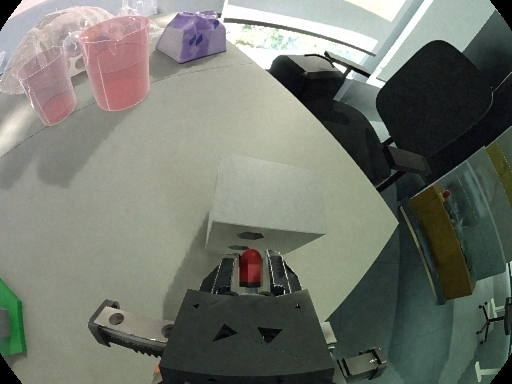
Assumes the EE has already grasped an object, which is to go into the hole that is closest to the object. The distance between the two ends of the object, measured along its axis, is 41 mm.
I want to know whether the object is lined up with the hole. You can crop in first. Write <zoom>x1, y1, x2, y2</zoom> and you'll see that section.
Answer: <zoom>200, 200, 300, 300</zoom>
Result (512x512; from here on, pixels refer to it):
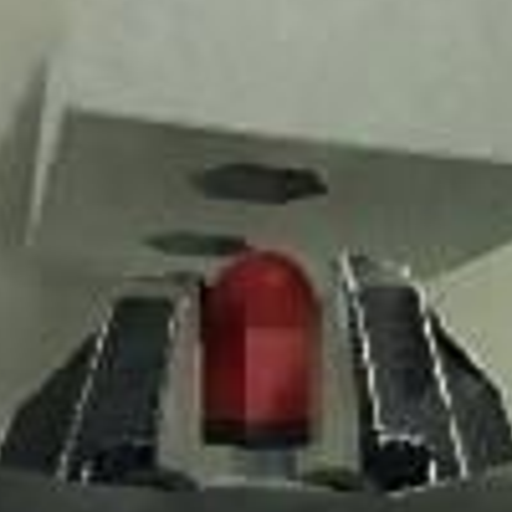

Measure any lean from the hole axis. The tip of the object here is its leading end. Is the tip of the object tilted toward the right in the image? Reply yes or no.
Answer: no

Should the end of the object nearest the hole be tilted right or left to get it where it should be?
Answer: right

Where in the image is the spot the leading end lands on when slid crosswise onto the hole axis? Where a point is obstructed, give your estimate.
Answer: (255, 242)

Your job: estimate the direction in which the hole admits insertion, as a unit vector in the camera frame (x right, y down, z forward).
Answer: [0.03, -0.88, 0.47]

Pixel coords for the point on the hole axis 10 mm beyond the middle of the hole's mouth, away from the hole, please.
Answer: (254, 261)

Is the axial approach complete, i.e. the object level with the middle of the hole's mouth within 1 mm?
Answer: No

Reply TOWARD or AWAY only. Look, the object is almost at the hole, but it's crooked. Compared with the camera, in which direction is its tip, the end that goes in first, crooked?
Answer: TOWARD

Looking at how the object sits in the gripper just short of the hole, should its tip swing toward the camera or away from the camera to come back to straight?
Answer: Its tip should swing 8.5° away from the camera.

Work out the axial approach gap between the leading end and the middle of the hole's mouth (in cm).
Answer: 0.75

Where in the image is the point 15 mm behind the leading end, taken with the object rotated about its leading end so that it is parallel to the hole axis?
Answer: (257, 365)

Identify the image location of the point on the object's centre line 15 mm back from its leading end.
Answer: (262, 365)

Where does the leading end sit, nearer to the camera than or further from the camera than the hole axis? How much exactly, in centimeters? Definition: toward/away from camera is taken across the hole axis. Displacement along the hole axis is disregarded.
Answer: Hard to tell from this view: probably between 0.50 cm nearer and 0.60 cm further. I'd look again from closer, or from another side.

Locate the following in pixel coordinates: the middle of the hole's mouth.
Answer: (257, 185)
